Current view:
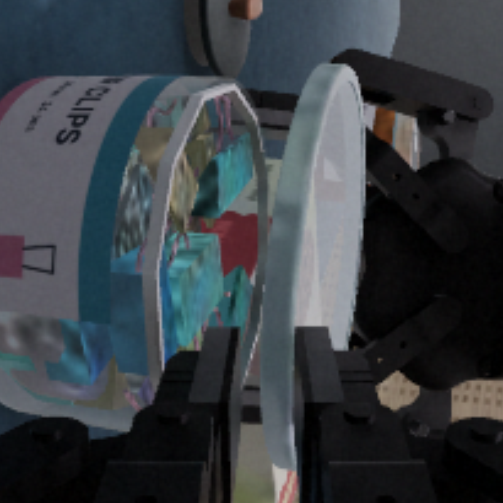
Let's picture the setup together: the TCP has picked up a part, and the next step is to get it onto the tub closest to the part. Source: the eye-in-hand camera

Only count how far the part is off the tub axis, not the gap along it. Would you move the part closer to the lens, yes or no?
No
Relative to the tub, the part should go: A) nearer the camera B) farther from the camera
B
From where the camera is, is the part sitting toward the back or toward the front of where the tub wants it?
front
